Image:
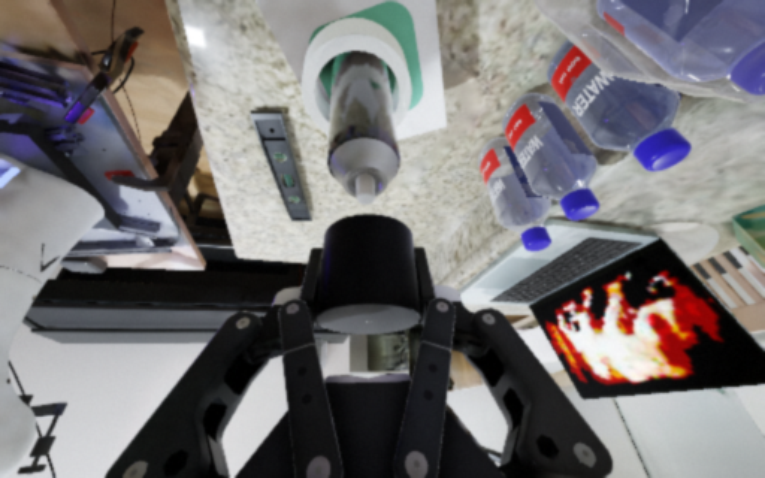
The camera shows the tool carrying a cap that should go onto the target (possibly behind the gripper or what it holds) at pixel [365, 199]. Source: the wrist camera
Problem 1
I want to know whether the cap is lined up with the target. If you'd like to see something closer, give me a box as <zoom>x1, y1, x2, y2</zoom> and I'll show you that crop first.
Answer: <zoom>270, 130, 450, 310</zoom>
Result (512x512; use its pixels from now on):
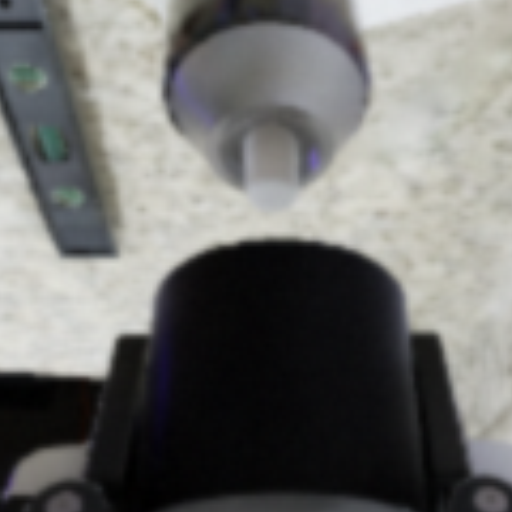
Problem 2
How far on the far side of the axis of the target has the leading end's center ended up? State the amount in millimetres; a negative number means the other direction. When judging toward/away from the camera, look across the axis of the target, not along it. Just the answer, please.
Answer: 1.7
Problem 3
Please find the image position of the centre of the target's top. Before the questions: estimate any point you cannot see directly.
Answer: (272, 197)
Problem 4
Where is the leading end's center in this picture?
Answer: (280, 314)
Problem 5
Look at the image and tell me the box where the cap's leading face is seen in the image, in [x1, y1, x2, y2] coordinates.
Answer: [153, 236, 405, 373]
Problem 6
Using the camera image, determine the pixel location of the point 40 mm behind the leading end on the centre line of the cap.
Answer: (282, 503)
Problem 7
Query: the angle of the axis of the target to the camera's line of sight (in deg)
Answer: 48.9 degrees
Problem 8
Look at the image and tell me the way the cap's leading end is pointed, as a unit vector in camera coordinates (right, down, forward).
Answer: [-0.03, -0.84, 0.54]
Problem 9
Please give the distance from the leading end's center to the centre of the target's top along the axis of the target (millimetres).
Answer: 30.0 mm
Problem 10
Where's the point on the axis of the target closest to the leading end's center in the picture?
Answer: (277, 309)
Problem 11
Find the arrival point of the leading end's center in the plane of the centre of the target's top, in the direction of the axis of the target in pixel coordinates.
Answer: (275, 202)
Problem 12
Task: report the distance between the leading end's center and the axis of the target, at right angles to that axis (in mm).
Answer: 1.9 mm
